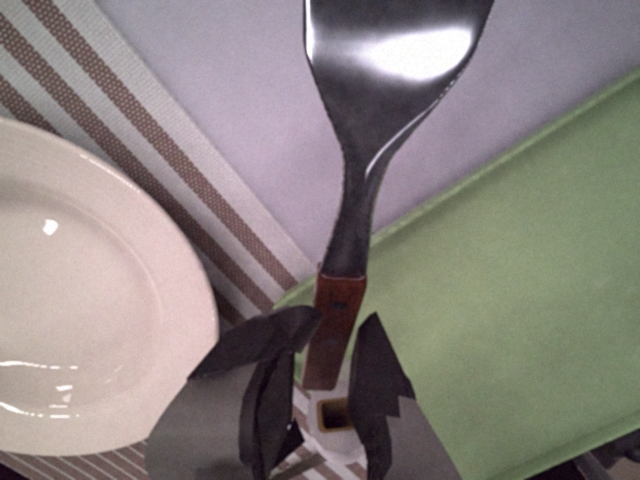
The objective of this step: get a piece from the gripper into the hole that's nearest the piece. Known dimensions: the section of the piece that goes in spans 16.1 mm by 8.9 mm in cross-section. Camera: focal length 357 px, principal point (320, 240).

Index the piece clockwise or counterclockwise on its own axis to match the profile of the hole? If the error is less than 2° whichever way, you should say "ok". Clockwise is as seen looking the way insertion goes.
counterclockwise
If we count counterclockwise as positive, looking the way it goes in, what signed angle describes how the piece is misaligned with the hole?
-6.5°
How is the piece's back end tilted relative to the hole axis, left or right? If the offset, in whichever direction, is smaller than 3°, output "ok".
right
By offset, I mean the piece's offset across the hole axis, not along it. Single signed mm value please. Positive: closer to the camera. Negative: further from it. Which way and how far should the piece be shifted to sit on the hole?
8
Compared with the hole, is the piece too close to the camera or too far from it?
Too far
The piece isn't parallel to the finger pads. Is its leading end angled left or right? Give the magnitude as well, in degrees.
left, 0.7°
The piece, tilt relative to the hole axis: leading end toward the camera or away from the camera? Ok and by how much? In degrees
away, 3.5°
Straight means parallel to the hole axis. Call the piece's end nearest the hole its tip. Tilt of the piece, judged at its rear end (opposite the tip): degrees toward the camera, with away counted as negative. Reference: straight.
3.5°
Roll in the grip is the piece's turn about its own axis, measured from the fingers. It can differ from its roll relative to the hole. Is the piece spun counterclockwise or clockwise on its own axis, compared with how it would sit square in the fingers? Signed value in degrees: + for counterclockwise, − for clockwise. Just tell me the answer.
1.9
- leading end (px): (318, 382)
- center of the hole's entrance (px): (341, 413)
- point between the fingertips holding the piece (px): (331, 325)
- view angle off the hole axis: 14.2°
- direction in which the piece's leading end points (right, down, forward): [-0.07, 0.61, 0.79]
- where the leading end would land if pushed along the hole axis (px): (321, 400)
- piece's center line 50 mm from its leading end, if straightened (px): (308, 336)
